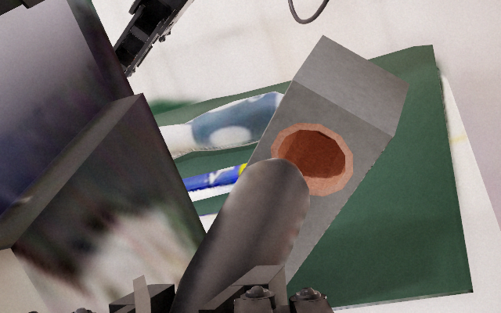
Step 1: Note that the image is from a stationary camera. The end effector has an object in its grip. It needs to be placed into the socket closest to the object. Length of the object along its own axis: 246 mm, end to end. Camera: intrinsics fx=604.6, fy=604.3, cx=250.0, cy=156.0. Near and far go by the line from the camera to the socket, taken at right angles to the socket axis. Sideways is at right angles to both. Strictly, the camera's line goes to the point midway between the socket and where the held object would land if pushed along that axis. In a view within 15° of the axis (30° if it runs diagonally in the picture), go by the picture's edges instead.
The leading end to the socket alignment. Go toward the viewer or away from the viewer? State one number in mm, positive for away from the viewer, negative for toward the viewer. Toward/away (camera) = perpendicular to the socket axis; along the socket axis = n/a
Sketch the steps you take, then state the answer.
Leading end at x=281, y=176, socket at x=311, y=160
Gap along the axis ≈ 19.9 mm
Pushed straight in, it lands at x=298, y=145
Its miss has a component of 7.2 px toward the viewer
Scale that way ≈ 2.39 px/mm
Offset = 7.2 / 2.39 = 3.0 mm
So: 3.0

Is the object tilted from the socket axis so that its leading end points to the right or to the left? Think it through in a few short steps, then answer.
Leading end at x=281, y=176
30 mm back along its center line: x=252, y=235
If it were straight, that would be at x=250, y=232
The difference has a component of 2.9 px to the right
At about 3.57 px/mm, that's 2.9 / 3.57 = 0.8 mm
Its tail end leans asin(0.8 / 30) = 2° that way, so its leading end points to the left
So: Left
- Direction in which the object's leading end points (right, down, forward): [0.31, -0.53, 0.79]
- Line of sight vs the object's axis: 38°
